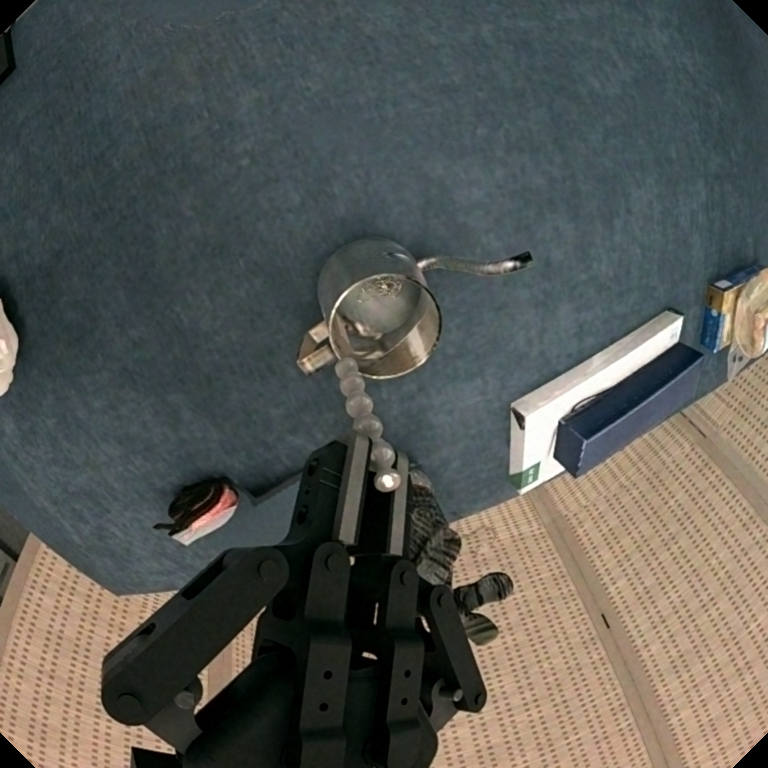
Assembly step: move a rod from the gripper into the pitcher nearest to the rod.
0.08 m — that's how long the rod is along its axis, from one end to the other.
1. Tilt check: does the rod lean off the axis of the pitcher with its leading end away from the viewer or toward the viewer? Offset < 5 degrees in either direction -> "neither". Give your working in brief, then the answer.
Leading end at (346, 366)
50 mm back along its center line: (368, 427)
If it were straight, that would be at (354, 433)
The difference has a component of 1.9 px toward the viewer
At about 2.06 px/mm, that's 1.9 / 2.06 = 0.9 mm
Its back end leans asin(0.9 / 50) = 1° that way, so its leading end points away from the viewer
Answer: neither
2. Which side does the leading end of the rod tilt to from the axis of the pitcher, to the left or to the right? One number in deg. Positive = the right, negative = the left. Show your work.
Leading end at (346, 366)
50 mm back along its center line: (368, 427)
If it were straight, that would be at (354, 433)
The difference has a component of 14.8 px to the right
At about 2.69 px/mm, that's 14.8 / 2.69 = 5.5 mm
Its back end leans asin(5.5 / 50) = 6° that way, so its leading end points to the left
Answer: -6
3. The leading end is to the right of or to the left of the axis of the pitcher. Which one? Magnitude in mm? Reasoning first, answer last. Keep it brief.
Leading end at (346, 366), pitcher at (386, 329)
Gap along the axis ≈ 26.7 mm
Pushed straight in, it lands at (343, 342)
Its miss has a component of 45.3 px to the left
Scale that way ≈ 1.82 px/mm
Offset = 45.3 / 1.82 = 24.9 mm
Answer: left, 24.9 mm
